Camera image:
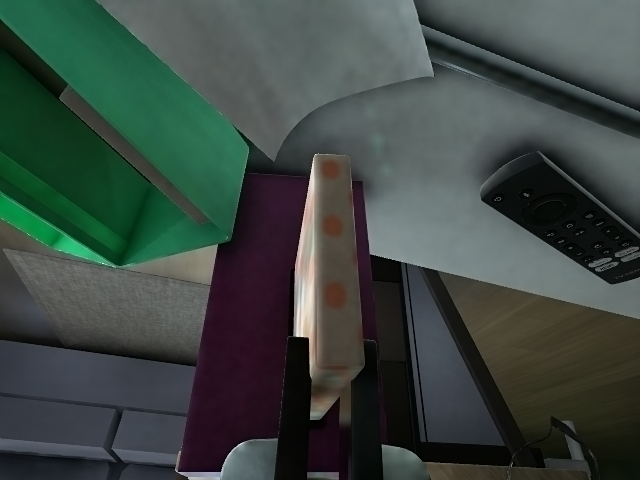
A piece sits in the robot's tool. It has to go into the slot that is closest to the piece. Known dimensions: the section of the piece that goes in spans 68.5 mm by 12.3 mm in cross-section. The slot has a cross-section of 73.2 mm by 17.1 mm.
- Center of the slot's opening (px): (306, 338)
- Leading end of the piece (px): (307, 334)
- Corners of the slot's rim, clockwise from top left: (290, 268), (324, 269), (327, 428), (283, 428)
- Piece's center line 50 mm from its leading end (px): (317, 286)
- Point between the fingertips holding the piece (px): (326, 354)
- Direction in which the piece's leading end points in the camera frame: [-0.10, 0.53, 0.84]
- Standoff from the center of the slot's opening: 5 mm
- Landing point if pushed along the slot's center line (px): (306, 338)
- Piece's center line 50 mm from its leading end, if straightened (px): (318, 277)
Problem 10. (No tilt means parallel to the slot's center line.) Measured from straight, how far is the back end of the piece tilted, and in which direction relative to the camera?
4°, toward the camera
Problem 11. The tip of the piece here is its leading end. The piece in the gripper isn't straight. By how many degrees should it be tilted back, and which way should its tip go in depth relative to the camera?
4°, tip toward the camera
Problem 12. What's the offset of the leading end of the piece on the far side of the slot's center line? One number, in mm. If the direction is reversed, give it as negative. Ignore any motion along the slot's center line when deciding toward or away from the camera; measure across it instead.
0
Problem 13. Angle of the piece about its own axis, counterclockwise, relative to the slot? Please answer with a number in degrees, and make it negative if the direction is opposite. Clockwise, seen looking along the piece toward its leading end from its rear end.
1
